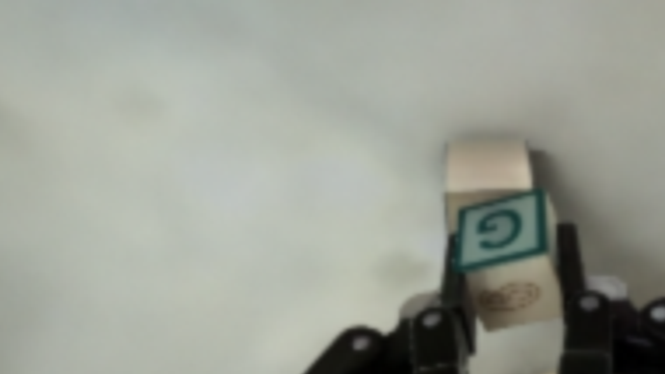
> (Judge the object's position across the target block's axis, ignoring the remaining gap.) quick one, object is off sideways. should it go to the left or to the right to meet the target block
to the left
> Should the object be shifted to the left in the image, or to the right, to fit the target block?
It should be shifted to the left.
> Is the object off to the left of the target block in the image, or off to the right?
It's off to the right.
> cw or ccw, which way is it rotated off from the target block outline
ccw
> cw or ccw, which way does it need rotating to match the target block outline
cw
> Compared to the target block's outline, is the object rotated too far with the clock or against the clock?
against
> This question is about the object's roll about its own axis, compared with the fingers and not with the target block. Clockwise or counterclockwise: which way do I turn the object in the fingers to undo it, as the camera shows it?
clockwise
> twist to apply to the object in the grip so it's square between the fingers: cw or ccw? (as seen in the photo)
cw
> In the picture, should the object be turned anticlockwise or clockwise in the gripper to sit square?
clockwise
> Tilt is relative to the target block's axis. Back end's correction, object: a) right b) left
a
